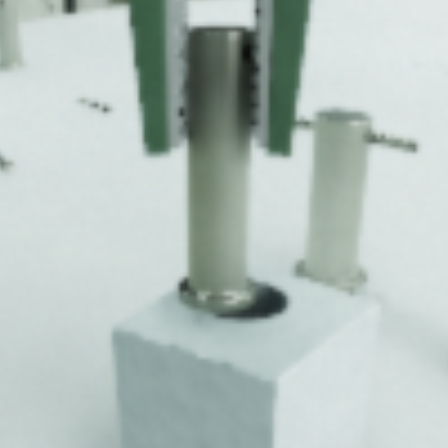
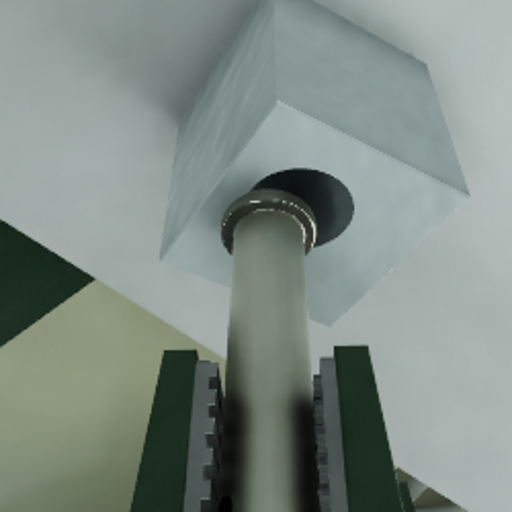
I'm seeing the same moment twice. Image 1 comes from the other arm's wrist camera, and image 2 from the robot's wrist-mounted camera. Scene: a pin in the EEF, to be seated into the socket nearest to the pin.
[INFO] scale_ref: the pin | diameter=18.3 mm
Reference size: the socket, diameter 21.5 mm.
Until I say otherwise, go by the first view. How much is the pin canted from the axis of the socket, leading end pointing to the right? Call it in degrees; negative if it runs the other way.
0
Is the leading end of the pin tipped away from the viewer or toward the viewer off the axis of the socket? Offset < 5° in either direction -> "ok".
ok
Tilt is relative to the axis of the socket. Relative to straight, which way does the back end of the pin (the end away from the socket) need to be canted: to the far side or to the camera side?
Camera side
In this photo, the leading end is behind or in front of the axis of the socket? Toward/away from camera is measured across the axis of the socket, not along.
In front
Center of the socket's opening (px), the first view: (243, 299)
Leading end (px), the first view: (217, 297)
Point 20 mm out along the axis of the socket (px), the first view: (245, 223)
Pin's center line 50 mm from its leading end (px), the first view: (219, 90)
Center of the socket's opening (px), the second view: (298, 210)
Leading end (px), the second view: (268, 224)
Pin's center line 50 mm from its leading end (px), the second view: (268, 460)
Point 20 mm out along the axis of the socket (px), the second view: (303, 290)
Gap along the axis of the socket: 1 mm
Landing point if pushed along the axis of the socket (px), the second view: (268, 219)
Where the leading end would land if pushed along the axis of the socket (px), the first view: (217, 303)
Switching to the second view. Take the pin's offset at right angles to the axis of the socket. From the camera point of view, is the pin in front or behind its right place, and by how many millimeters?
Behind, 2 mm
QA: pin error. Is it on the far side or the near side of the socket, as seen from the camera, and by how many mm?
Far side, 2 mm
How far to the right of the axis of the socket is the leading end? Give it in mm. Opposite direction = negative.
-6
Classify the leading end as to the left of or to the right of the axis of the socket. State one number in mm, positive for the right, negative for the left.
-6
